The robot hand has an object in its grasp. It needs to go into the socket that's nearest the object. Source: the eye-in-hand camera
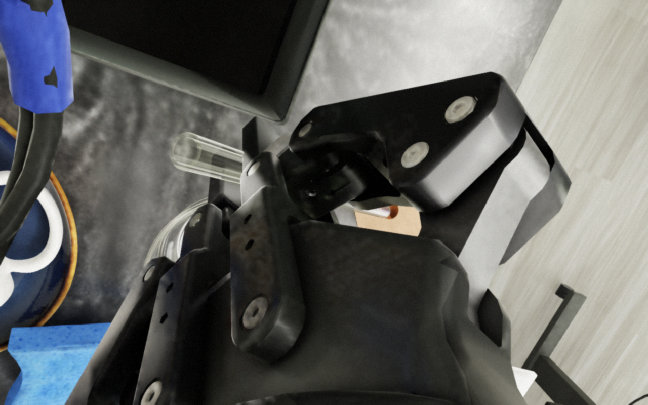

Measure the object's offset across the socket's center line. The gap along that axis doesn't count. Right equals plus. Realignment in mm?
-2.7 mm

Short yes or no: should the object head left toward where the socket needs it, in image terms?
Yes

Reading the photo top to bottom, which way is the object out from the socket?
Toward the bottom
